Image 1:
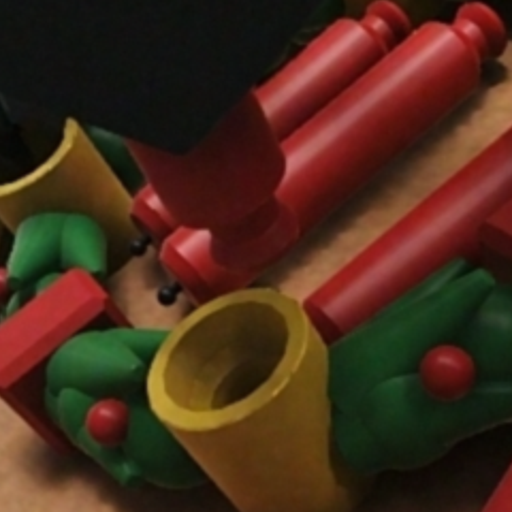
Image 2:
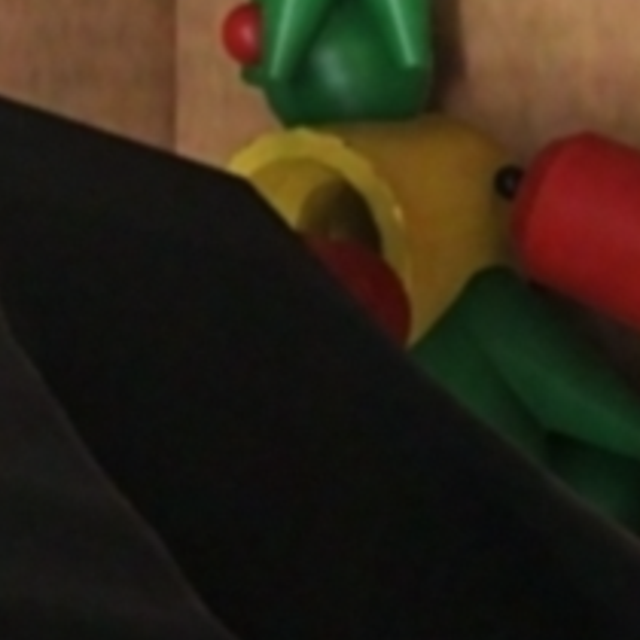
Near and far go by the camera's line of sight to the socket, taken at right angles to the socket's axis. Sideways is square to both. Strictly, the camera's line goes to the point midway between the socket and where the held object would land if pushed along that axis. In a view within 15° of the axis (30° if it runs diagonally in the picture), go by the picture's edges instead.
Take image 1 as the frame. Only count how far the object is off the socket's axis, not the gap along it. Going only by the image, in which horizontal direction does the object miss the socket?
Rightward
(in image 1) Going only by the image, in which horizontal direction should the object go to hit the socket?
Leftward
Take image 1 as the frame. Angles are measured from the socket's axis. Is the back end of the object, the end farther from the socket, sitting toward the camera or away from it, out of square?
Away from it
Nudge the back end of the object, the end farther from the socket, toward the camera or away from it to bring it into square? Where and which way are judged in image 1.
Toward the camera
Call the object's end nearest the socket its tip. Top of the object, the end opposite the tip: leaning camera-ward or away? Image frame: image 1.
Away
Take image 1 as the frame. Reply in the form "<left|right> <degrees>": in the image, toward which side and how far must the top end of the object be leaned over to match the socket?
left 3.1
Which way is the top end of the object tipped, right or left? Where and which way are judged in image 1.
It's tipped right.
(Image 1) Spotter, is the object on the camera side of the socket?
No
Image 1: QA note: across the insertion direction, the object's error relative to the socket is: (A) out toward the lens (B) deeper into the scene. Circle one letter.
B
